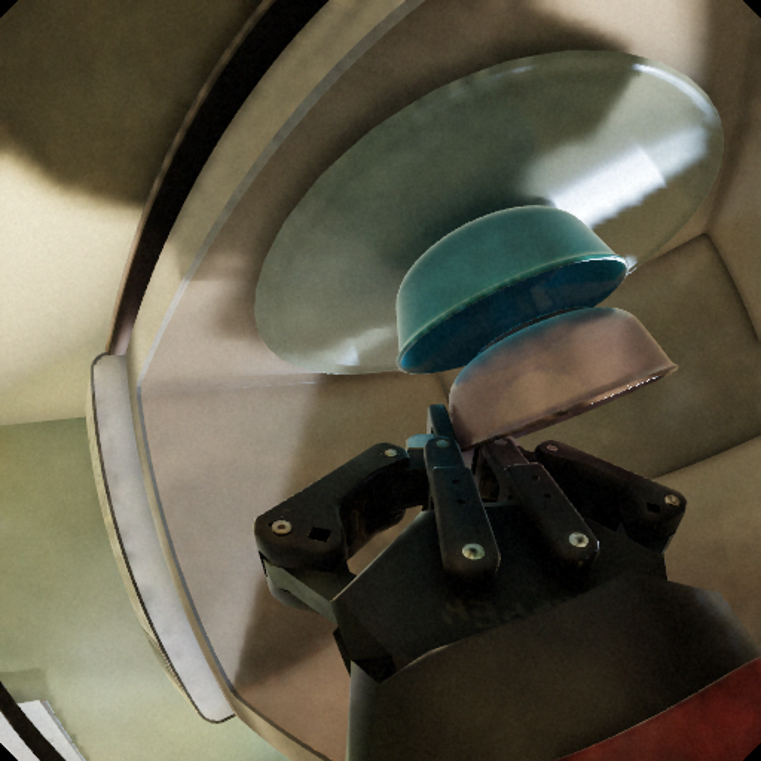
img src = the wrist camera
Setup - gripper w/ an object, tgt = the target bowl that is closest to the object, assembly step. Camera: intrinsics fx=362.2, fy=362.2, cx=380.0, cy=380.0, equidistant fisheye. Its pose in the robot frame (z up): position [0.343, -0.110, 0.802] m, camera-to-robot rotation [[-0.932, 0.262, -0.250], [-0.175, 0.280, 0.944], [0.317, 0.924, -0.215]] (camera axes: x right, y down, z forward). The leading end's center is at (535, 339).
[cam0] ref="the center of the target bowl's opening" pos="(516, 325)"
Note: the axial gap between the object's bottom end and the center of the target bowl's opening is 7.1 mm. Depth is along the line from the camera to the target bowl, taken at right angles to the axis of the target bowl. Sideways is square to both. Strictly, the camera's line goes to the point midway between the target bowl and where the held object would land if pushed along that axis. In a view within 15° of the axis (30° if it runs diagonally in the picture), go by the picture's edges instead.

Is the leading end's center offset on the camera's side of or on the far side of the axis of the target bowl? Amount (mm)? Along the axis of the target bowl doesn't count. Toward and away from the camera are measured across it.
Unclear from this view: somewhere between 2.0 mm to the far side and 16.0 mm to the far side. A closer look or another angle would help.

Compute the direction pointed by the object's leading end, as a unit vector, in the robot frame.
[-0.06, 0.05, -1.00]

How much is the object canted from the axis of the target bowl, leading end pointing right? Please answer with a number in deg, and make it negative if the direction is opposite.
+1

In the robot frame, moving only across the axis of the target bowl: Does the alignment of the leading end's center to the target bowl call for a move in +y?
no

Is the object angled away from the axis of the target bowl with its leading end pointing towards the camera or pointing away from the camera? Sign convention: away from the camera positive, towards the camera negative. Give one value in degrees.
+5

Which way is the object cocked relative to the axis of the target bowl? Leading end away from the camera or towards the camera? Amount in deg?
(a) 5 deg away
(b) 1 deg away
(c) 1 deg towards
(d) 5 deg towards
a

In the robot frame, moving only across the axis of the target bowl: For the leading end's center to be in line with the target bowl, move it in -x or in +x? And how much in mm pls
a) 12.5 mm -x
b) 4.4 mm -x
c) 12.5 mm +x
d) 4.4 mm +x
c

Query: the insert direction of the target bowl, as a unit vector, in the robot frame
[0.00, 0.00, -1.00]

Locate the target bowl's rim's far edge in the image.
(526, 343)

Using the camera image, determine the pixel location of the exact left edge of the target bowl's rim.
(411, 372)

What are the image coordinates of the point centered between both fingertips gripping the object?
(447, 422)

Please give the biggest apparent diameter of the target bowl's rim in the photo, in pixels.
243

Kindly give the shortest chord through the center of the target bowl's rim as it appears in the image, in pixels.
60

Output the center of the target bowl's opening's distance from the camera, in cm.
16.9 cm

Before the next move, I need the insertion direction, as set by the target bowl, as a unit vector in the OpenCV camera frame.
[-0.32, -0.92, 0.22]

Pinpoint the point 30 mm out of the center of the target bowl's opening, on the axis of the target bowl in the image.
(542, 386)

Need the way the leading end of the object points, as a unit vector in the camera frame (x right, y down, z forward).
[-0.27, -0.92, 0.28]

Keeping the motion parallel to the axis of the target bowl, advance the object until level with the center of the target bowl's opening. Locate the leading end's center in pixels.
(529, 325)
